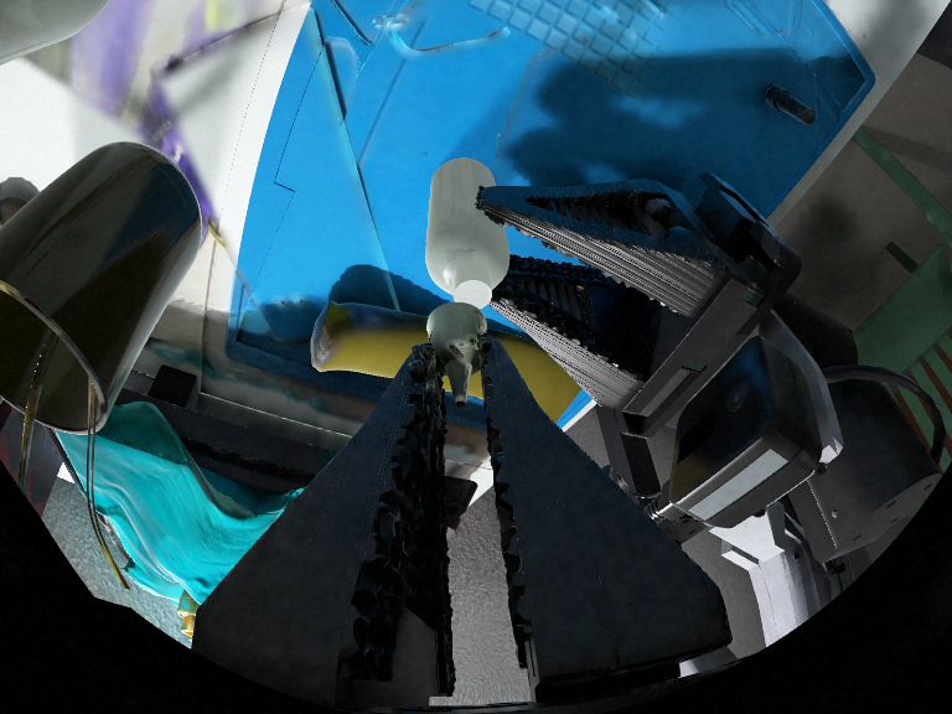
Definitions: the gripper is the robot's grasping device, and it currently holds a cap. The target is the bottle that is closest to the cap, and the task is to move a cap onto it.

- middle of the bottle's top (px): [472, 295]
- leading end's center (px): [456, 323]
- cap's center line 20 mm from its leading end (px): [459, 389]
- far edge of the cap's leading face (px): [458, 343]
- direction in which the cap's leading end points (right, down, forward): [-0.06, -0.77, 0.63]
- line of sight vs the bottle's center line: 39°
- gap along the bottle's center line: 15.2 mm
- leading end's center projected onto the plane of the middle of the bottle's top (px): [455, 286]
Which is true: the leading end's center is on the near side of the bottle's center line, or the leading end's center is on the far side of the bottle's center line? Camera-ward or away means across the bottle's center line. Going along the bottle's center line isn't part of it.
near side
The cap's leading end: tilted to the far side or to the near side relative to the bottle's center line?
near side
